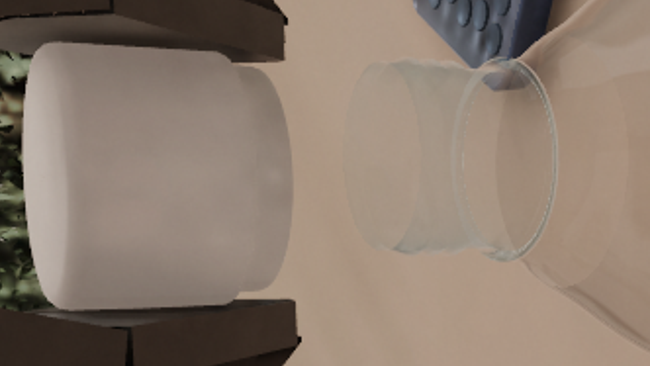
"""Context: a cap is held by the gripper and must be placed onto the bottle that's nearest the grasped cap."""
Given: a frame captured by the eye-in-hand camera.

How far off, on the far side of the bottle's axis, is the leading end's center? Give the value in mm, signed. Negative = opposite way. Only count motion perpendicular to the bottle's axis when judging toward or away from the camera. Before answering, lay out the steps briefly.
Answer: Leading end at (256, 179), bottle at (394, 157)
Gap along the axis ≈ 16.2 mm
Pushed straight on, it lands at (374, 181)
Its miss has a component of 20.2 px away from the camera
Scale that way ≈ 3.02 px/mm
Offset = 20.2 / 3.02 = 6.7 mm
Final answer: 6.7
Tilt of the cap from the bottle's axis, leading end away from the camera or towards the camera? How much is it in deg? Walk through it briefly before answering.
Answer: If it were straight, the cap would be seen about 72° from end-on
It's seen about 73° from end-on
Its tail end leans 73 - 72 = 1° away from the camera, so its leading end points towards the camera
Final answer: towards, 1 deg
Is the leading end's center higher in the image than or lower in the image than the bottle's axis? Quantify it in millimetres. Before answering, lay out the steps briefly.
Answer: Leading end at (256, 179), bottle at (394, 157)
Gap along the axis ≈ 16.2 mm
Pushed straight on, it lands at (374, 181)
Its miss has a component of 23.6 px down in the image
Scale that way ≈ 7.35 px/mm
Offset = 23.6 / 7.35 = 3.2 mm
Final answer: lower, 3.2 mm
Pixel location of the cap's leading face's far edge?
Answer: (223, 178)
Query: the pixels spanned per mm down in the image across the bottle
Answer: 7.5
